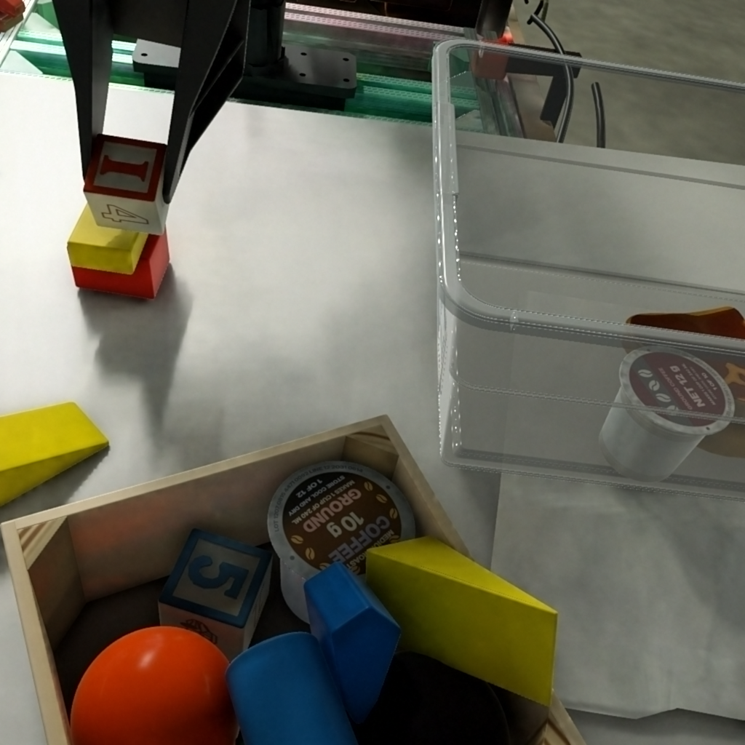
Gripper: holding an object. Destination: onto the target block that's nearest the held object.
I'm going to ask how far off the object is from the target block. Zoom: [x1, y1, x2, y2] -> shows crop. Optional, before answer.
[10, 90, 270, 350]
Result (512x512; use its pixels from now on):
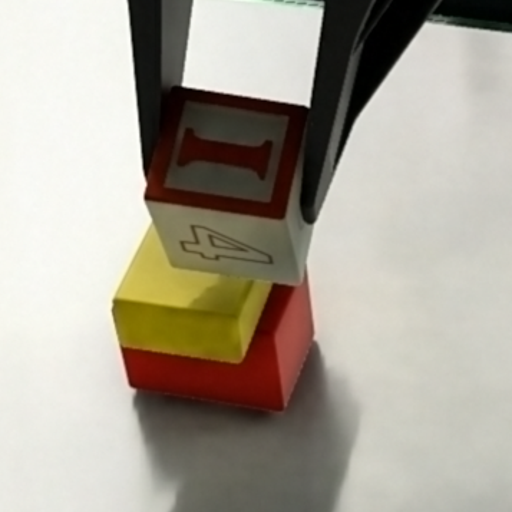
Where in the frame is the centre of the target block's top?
(209, 229)
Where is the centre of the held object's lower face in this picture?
(248, 223)
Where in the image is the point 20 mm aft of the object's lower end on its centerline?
(235, 175)
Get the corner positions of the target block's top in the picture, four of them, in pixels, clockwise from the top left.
(183, 151), (298, 169), (238, 316), (110, 297)
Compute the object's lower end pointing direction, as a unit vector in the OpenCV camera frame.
[-0.13, 0.33, 0.94]
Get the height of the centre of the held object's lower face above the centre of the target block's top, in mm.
11 mm
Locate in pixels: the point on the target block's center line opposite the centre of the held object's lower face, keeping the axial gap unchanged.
(205, 191)
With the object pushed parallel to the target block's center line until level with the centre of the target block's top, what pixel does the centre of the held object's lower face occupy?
(251, 261)
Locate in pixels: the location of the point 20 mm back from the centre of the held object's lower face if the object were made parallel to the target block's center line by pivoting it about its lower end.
(242, 149)
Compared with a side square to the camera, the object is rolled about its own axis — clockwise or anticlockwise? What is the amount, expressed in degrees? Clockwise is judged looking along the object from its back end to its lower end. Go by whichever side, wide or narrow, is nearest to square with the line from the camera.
Clockwise, 24°
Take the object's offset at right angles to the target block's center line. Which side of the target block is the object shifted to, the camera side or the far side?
The camera side, 13 mm.
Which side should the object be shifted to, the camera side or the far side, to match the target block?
The far side, 13 mm.
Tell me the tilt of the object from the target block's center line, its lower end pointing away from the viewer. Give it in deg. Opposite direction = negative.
22
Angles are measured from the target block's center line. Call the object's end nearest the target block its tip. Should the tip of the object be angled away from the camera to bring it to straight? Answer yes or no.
no
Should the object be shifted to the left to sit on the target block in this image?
Yes
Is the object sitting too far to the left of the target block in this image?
No
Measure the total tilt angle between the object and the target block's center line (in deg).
23°
